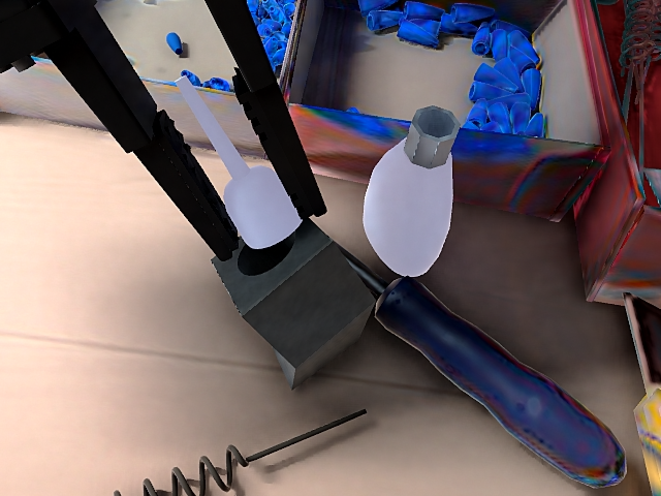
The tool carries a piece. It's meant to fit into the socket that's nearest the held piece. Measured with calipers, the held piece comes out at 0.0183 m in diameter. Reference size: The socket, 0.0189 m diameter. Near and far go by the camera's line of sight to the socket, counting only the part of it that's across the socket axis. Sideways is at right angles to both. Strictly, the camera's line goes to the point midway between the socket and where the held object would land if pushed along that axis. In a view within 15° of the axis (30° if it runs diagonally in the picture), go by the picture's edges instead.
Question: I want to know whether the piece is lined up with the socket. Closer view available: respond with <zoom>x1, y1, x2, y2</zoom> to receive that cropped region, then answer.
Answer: <zoom>80, 0, 400, 320</zoom>
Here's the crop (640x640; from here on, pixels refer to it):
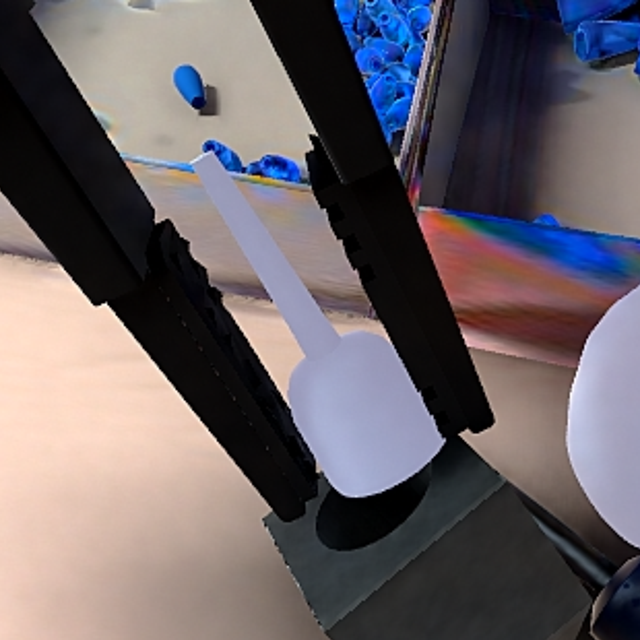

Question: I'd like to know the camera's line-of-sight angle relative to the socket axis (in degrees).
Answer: 57 deg

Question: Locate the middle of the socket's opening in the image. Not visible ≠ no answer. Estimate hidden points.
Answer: (373, 496)

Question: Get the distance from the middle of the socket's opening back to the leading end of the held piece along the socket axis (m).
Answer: 0.0025 m

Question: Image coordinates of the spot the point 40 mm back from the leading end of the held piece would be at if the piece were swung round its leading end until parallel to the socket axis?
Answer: (203, 223)

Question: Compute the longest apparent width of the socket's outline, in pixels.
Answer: 138 px

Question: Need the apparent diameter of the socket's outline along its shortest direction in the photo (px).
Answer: 76 px

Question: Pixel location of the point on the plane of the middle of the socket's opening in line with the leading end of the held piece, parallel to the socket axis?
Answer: (401, 466)

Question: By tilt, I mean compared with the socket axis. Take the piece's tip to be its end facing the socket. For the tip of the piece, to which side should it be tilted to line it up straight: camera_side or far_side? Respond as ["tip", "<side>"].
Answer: ["tip", "far_side"]

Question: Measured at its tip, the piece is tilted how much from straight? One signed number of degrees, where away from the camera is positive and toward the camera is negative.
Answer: -7°

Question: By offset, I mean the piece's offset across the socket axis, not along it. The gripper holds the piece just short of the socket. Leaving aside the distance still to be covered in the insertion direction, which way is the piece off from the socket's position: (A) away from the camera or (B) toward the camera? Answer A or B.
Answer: A

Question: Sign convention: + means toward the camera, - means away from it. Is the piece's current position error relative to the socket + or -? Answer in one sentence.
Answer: The error is -.

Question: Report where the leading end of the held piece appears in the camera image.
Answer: (392, 454)

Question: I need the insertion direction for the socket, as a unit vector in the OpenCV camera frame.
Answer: [0.47, 0.64, 0.61]

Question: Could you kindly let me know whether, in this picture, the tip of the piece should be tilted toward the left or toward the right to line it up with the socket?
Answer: The tip should be tilted toward the right.

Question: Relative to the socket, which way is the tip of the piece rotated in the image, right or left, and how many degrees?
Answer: Left, 6 degrees

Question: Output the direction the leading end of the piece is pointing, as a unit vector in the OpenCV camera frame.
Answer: [0.44, 0.75, 0.50]
